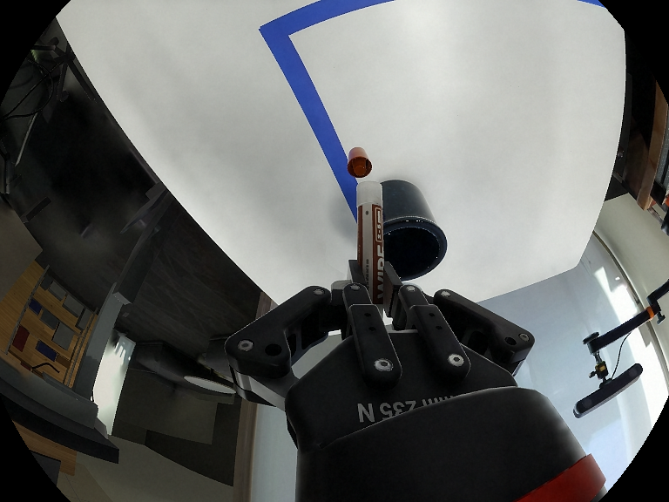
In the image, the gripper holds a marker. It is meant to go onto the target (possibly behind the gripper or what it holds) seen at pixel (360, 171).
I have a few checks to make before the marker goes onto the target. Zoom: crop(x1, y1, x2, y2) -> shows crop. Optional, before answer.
crop(320, 150, 420, 250)
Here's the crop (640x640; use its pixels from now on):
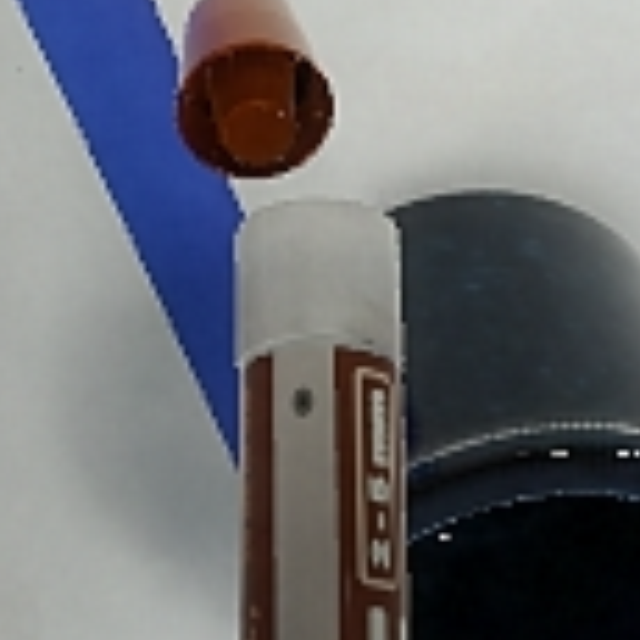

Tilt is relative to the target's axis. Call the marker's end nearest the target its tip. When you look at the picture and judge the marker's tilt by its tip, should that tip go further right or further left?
The tip should go further left.

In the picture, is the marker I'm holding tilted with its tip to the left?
No

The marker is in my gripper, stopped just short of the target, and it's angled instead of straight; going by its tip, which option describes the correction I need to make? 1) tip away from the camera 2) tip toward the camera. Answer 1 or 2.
1

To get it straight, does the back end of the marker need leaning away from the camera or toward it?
Toward the camera

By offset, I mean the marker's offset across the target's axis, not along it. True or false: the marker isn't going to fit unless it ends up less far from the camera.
True

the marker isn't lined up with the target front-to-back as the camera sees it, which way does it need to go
forward, toward the camera

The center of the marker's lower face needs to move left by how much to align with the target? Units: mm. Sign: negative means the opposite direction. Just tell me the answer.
5

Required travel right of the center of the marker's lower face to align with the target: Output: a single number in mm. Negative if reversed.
-5
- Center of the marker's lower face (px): (316, 232)
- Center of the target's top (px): (258, 135)
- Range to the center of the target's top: 18.6 cm
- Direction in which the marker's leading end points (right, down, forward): [0.02, -0.98, 0.19]
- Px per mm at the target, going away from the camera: 7.6
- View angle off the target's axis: 29 deg
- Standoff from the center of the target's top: 11 mm
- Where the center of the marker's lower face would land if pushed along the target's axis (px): (307, 181)
